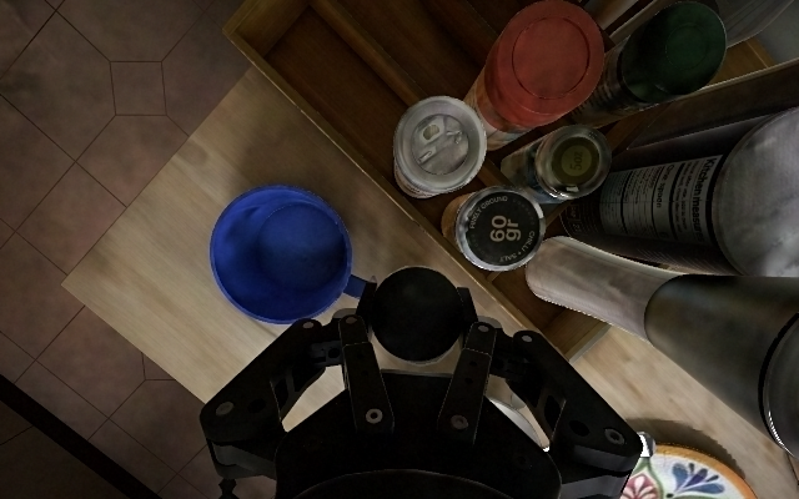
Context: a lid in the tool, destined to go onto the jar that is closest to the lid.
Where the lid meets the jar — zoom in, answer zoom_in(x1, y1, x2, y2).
zoom_in(310, 190, 520, 400)
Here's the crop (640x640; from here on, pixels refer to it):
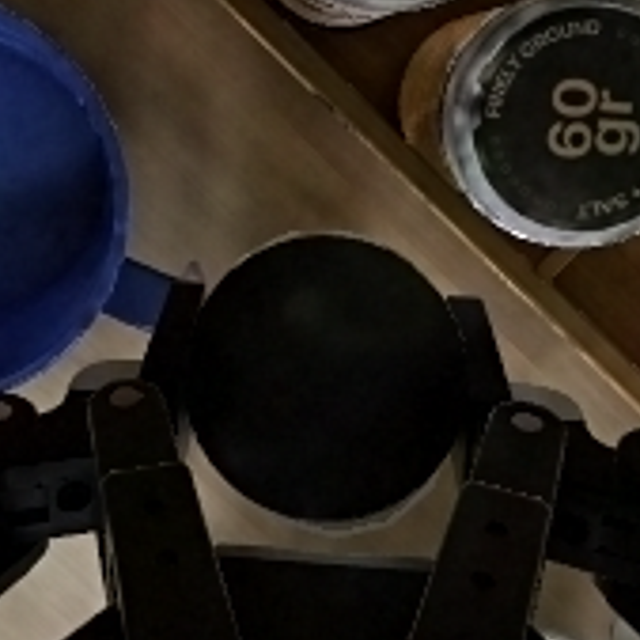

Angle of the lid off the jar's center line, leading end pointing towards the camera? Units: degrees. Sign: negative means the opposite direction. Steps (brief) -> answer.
If it were straight, the lid would be seen about 18° from end-on
It's seen about 11° from end-on
Its tail end leans 18 - 11 = 7° nearer to the camera, so its leading end points further from the camera
=> -7

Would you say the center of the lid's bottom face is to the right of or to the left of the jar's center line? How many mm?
0.1 mm left

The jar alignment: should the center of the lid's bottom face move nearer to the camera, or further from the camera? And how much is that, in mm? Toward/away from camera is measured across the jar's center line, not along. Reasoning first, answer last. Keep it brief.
Leading end at (323, 363), jar at (339, 431)
Gap along the axis ≈ 6.8 mm
Pushed straight on, it lands at (321, 352)
Its miss has a component of 81.5 px nearer to the camera
Scale that way ≈ 4.81 px/mm
Offset = 81.5 / 4.81 = 16.9 mm
=> 16.9 mm further

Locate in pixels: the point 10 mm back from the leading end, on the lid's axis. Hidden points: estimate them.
(324, 373)

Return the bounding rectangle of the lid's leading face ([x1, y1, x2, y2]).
[192, 229, 457, 496]

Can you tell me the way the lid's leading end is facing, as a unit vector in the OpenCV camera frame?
[0.04, -0.01, 1.00]
